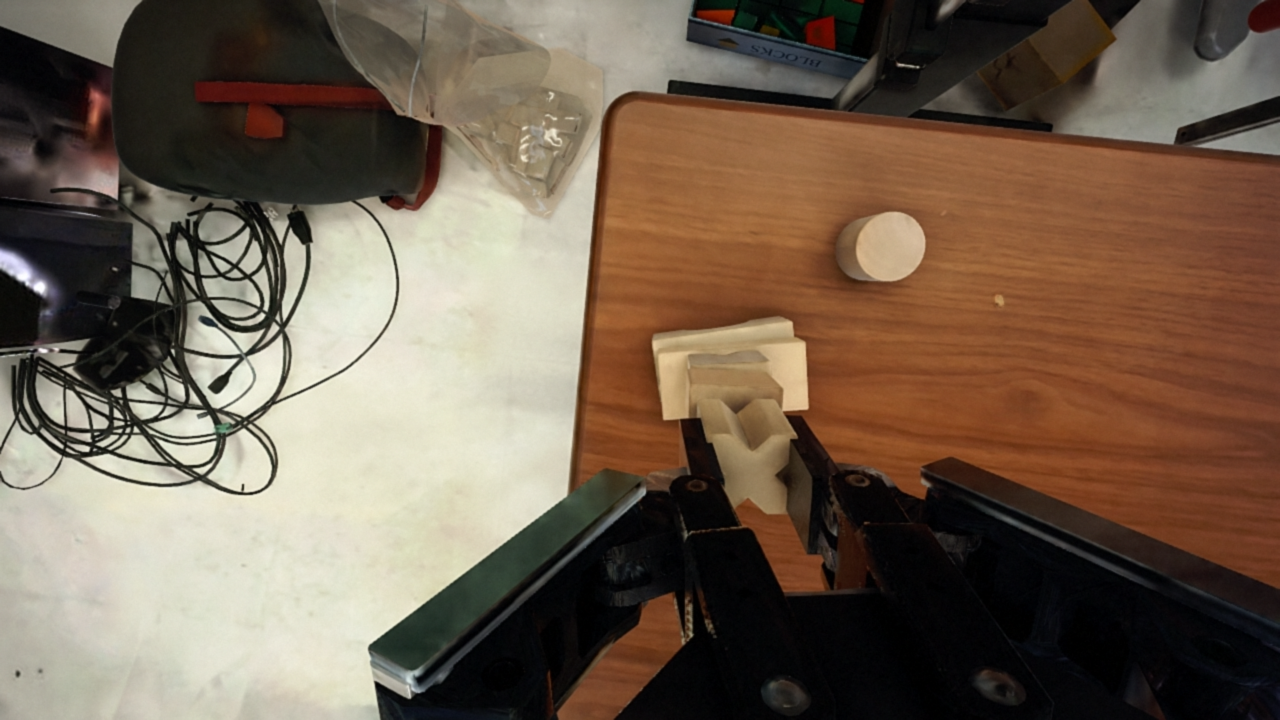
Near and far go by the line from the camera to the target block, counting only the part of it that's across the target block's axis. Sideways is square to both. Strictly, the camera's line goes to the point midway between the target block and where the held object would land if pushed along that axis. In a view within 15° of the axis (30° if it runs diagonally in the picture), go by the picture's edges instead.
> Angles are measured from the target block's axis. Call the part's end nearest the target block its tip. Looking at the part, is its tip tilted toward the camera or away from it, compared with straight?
toward

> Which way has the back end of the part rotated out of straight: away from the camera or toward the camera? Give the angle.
Away from the camera, 10°

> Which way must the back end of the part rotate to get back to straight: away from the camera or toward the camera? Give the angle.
Toward the camera, 10°

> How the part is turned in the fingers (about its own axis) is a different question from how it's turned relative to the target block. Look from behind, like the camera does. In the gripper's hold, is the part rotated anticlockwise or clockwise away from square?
It's rotated clockwise by 2 degrees.

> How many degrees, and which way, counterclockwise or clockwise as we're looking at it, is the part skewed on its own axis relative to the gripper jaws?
2 degrees clockwise
